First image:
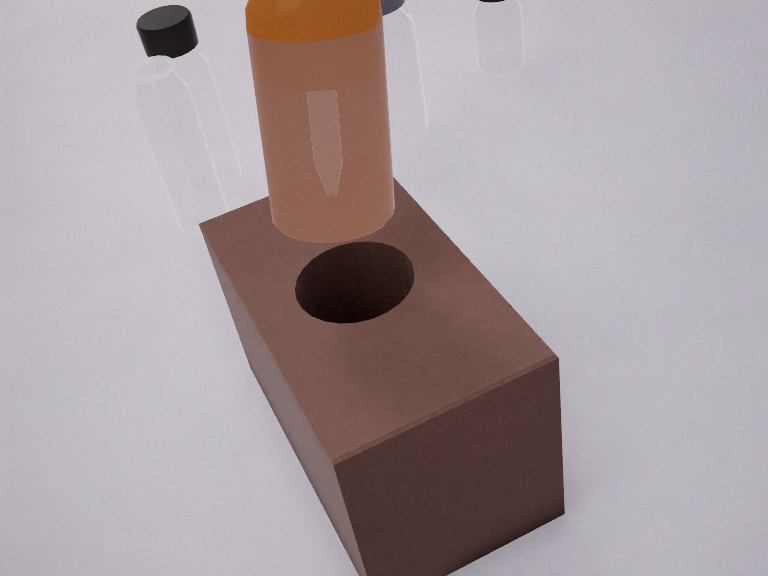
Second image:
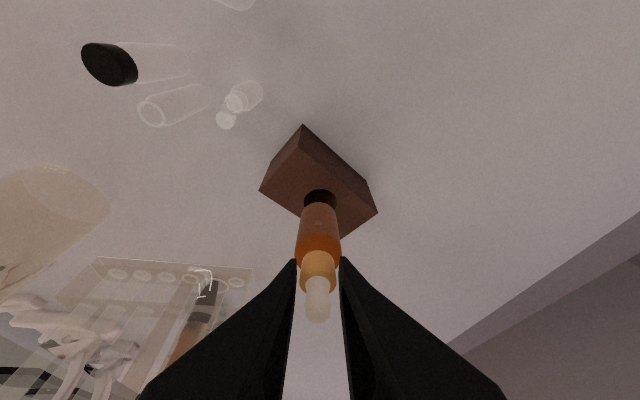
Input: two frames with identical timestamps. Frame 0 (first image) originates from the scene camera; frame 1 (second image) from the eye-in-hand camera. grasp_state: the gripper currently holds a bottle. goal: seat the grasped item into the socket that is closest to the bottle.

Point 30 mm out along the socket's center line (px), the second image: (320, 227)
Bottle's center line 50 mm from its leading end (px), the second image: (318, 260)
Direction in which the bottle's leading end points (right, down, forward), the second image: [0.00, -0.40, 0.92]
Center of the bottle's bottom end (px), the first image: (333, 217)
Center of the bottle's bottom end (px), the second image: (318, 217)
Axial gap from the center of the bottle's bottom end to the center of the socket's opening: 19 mm
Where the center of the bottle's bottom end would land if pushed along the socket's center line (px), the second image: (318, 202)
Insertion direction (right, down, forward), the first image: [0.15, 0.73, 0.66]

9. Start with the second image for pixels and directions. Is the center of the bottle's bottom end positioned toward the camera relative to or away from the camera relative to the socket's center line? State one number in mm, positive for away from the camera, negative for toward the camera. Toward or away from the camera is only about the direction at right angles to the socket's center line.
0

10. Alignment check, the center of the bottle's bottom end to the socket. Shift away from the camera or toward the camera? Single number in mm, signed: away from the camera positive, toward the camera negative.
0

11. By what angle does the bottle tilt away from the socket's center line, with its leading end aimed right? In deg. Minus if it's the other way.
0
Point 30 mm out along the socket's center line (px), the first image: (330, 178)
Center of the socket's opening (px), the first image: (354, 280)

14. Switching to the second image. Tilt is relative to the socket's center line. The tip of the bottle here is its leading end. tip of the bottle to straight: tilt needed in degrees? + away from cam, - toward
-13°

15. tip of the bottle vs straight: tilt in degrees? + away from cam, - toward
+13°
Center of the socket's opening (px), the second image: (320, 203)
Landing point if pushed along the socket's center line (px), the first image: (348, 278)

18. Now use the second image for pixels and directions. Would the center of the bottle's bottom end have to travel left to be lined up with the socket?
No
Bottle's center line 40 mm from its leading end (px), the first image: (316, 40)
